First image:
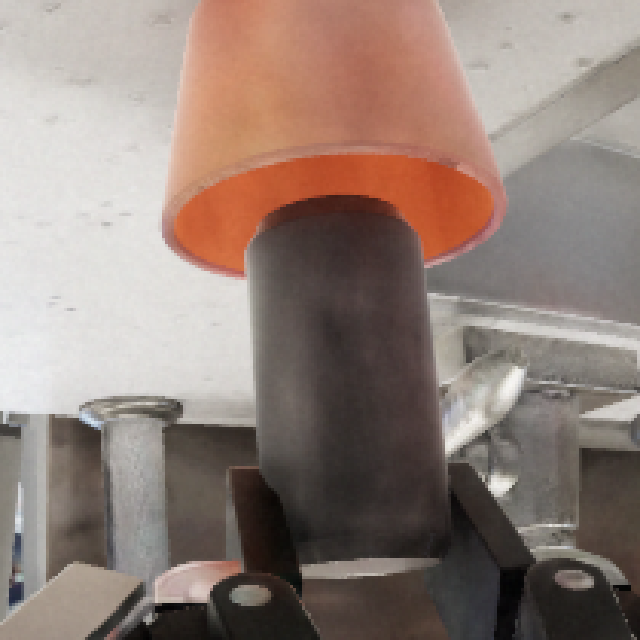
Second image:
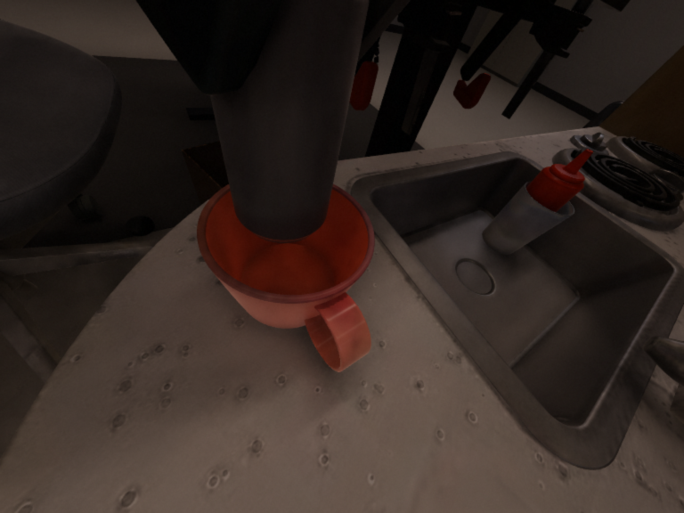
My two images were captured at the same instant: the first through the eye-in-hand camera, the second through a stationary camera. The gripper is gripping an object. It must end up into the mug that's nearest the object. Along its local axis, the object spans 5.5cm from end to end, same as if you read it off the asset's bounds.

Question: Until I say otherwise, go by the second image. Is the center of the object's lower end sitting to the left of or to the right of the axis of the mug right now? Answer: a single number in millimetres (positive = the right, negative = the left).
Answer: -4
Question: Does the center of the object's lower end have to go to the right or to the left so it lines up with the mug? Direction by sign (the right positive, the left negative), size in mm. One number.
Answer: 4
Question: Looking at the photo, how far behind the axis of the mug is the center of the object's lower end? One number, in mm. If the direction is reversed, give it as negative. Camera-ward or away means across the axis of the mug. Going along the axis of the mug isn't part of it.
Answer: 1
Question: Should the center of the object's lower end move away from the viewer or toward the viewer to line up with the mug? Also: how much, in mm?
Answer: toward, 1 mm
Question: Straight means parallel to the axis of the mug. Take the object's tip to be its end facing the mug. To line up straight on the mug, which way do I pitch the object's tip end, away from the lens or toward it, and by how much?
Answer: Away from the lens, 2°
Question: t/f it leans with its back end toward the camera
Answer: false
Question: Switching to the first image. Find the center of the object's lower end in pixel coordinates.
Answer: (330, 226)
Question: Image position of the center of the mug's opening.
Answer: (334, 227)
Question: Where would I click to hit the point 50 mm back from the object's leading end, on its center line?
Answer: (358, 537)
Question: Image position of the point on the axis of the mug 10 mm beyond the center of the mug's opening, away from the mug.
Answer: (339, 284)
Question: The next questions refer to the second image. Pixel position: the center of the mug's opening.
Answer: (293, 223)
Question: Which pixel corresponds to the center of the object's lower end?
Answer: (282, 215)
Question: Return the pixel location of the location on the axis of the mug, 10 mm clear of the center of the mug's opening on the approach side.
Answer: (295, 199)
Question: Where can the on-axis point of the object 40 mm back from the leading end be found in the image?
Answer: (283, 65)
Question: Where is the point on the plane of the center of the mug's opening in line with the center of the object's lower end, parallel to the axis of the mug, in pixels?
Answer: (282, 218)
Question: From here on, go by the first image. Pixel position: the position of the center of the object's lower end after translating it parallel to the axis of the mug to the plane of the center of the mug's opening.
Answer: (329, 218)
